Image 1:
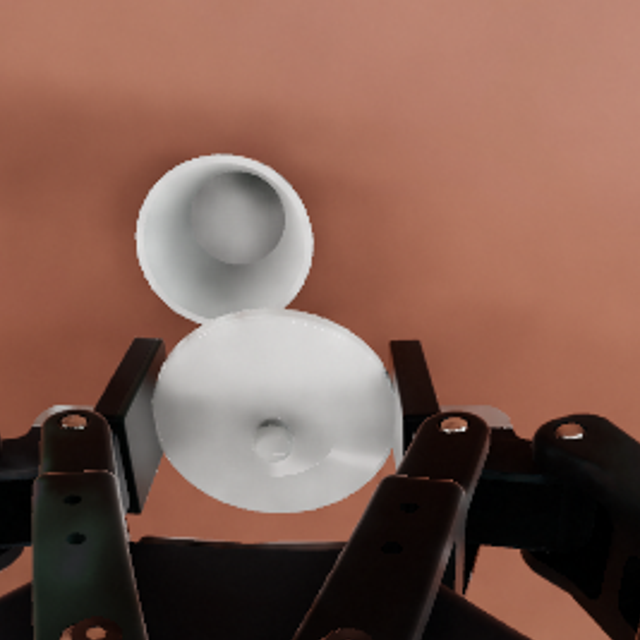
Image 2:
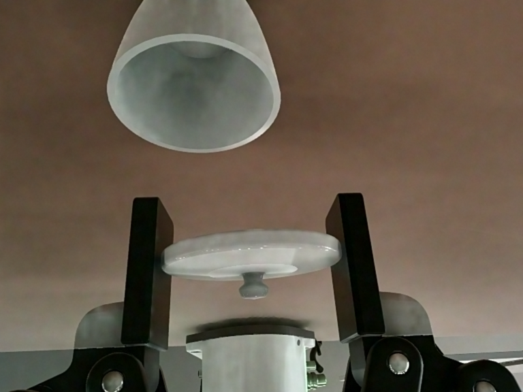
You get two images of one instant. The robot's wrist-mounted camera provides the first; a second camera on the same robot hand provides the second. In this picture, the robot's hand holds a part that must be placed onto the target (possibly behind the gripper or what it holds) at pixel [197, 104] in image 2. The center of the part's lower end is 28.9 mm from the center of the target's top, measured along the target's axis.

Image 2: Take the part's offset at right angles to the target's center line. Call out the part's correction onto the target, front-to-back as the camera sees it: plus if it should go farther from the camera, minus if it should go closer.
-30.1 mm
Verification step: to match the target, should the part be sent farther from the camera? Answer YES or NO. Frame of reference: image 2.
NO
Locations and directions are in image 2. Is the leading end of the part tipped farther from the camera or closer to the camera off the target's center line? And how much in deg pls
Closer, 8°
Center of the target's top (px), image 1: [223, 243]
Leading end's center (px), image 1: [275, 412]
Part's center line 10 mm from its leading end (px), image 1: [273, 440]
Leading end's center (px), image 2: [251, 251]
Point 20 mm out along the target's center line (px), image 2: [195, 170]
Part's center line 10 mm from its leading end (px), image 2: [253, 286]
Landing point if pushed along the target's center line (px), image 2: [247, 167]
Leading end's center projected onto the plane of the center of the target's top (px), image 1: [281, 362]
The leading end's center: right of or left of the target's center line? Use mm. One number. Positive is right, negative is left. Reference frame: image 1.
21.6
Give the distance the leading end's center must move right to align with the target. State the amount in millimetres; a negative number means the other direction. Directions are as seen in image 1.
-21.6
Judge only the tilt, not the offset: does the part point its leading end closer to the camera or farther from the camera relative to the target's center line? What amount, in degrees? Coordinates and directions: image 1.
Closer, 8°
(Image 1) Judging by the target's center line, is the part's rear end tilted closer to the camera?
No
